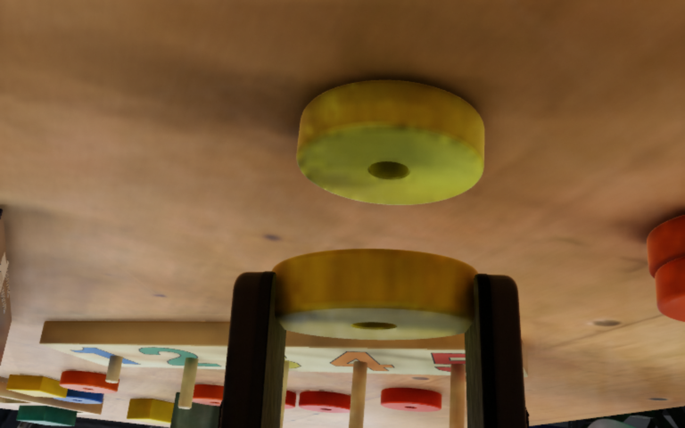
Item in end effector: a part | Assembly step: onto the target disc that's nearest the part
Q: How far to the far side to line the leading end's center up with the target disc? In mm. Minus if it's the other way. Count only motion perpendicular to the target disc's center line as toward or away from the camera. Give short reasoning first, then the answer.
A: Leading end at [374, 273], target disc at [388, 170]
Gap along the axis ≈ 21.7 mm
Pushed straight on, it lands at [382, 162]
Its miss has a component of 7.7 px to the near side
Scale that way ≈ 2.27 px/mm
Offset = 7.7 / 2.27 = 3.4 mm
So: 3.4
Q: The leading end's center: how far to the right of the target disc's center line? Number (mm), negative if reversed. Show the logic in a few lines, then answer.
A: Leading end at [374, 273], target disc at [388, 170]
Gap along the axis ≈ 21.7 mm
Pushed straight on, it lands at [382, 162]
Its miss has a component of 7.1 px left
Scale that way ≈ 5.3 px/mm
Offset = 7.1 / 5.3 = 1.3 mm
So: -1.3
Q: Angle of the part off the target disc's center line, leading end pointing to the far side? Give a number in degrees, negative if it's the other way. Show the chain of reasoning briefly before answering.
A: If it were straight, the part would be seen about 73° from end-on
It's seen about 77° from end-on
Its back end leans 77 - 73 = 4° to the far side, so its leading end points to the near side
So: -4
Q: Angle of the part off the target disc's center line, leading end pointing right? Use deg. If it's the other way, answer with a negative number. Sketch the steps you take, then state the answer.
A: Leading end at [374, 273]
10 mm back along its center line: [373, 330]
If it were straight, that would be at [370, 329]
The difference has a component of 3.2 px right
At about 5.83 px/mm, that's 3.2 / 5.83 = 0.5 mm
Its back end leans asin(0.5 / 10) = 3° that way, so its leading end points left
So: -3
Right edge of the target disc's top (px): [483, 176]
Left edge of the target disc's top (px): [295, 164]
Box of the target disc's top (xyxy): [295, 125, 482, 206]
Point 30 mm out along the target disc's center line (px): [378, 324]
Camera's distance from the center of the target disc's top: 14.4 cm
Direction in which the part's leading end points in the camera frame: [0.03, -0.95, 0.30]
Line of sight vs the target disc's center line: 65°
